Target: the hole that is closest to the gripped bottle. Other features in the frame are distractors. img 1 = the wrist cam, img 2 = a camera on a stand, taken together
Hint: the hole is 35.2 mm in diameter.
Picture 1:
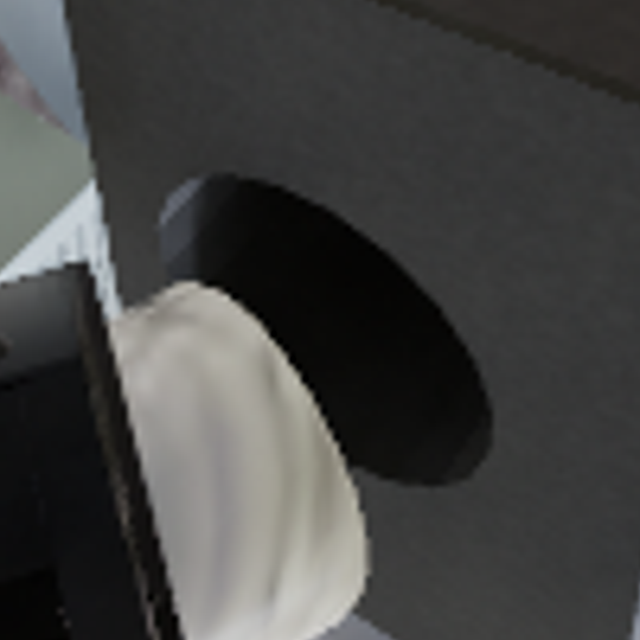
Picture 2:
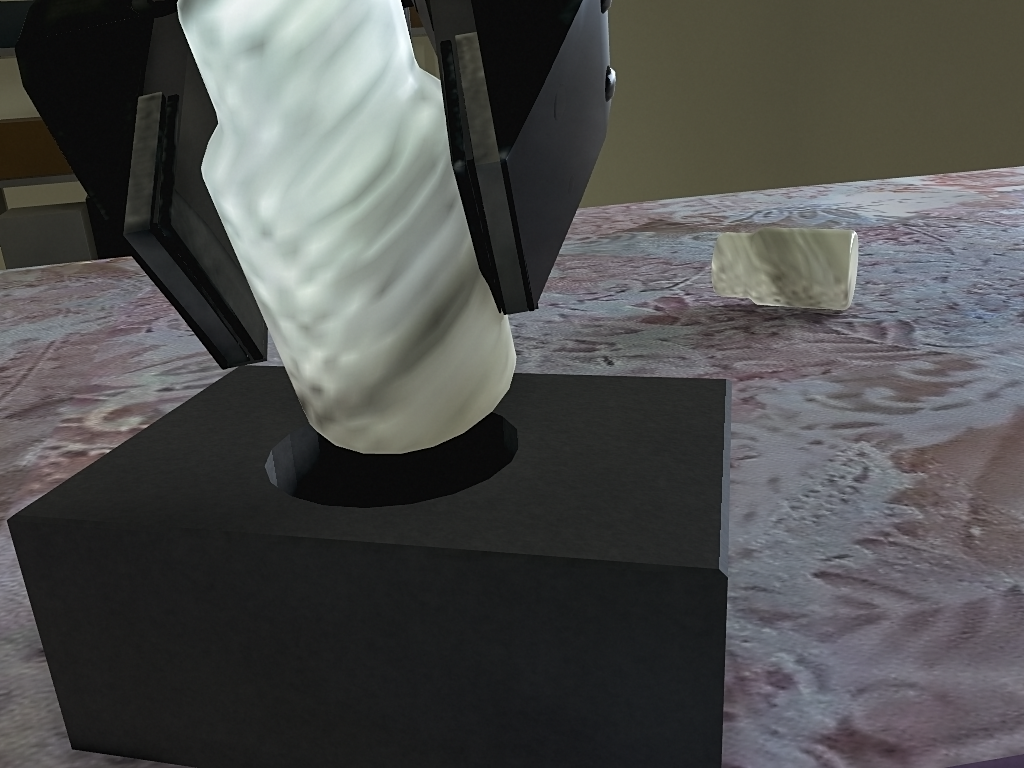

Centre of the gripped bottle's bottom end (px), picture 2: (413, 386)
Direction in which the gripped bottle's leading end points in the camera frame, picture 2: [0.17, 0.75, 0.64]

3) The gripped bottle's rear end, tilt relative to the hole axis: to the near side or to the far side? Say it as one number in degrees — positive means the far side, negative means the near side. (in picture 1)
6

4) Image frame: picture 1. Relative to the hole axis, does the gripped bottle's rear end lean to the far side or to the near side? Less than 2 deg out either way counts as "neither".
Far side
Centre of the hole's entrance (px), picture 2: (394, 447)
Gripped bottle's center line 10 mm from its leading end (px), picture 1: (176, 489)

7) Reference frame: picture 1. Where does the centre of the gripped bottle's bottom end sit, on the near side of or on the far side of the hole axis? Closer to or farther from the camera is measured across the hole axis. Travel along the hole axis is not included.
Far side
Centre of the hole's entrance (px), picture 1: (313, 334)
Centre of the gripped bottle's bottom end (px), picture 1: (275, 432)
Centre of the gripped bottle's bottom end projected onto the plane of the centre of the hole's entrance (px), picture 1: (330, 364)
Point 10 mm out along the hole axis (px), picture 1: (248, 414)
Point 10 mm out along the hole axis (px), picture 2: (387, 380)
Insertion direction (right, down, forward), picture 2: [0.05, 0.94, 0.35]

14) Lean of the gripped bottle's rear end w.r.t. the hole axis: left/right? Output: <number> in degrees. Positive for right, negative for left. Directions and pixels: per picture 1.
-20

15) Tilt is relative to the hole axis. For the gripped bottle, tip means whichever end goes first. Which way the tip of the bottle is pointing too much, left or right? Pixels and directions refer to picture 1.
It points too much to the right.
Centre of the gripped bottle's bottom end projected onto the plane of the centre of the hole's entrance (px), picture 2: (418, 443)
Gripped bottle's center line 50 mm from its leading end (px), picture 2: (296, 21)

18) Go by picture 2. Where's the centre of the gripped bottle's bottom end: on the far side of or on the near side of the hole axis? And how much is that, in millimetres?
Far side, 0.4 mm
